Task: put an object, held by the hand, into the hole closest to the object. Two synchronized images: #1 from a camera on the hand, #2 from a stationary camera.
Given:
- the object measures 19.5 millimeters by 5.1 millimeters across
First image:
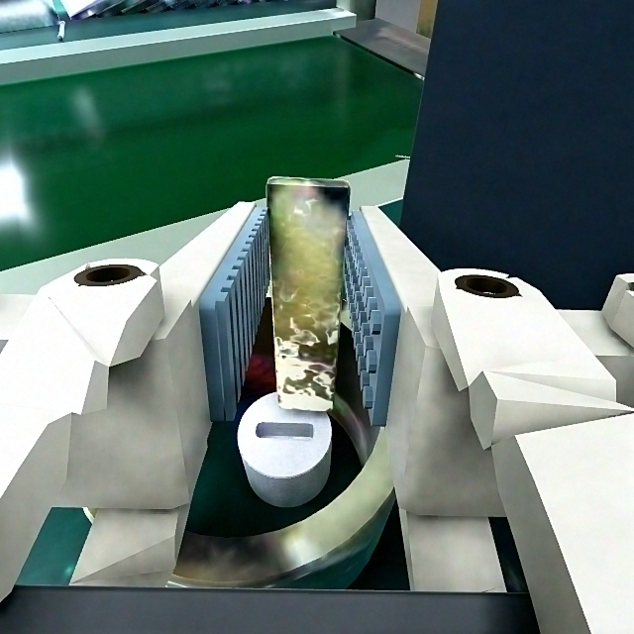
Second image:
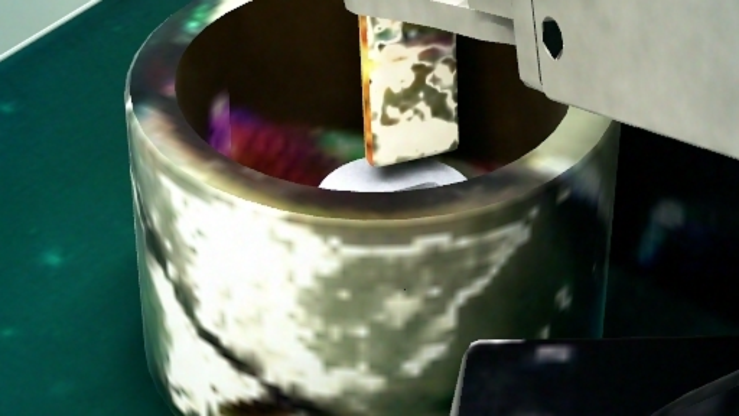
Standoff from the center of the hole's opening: 3.8 mm
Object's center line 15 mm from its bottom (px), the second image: (409, 89)
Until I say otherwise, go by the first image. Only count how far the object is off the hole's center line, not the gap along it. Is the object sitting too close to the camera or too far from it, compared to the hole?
Too far
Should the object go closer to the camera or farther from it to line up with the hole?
Closer
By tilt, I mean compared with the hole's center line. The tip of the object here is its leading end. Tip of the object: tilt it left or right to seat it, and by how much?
Right by 1.8°
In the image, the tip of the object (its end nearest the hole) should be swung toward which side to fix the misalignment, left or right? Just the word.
right
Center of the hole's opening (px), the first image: (285, 430)
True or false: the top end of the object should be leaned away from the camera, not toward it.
False
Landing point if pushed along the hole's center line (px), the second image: (412, 172)
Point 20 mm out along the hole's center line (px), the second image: (397, 115)
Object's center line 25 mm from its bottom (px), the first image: (306, 355)
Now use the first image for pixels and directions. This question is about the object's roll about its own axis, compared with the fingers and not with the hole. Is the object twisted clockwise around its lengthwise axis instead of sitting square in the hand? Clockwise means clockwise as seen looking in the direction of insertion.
Yes
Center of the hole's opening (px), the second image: (396, 200)
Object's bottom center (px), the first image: (305, 406)
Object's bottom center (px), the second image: (412, 156)
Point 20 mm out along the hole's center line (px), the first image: (281, 399)
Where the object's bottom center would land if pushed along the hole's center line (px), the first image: (305, 412)
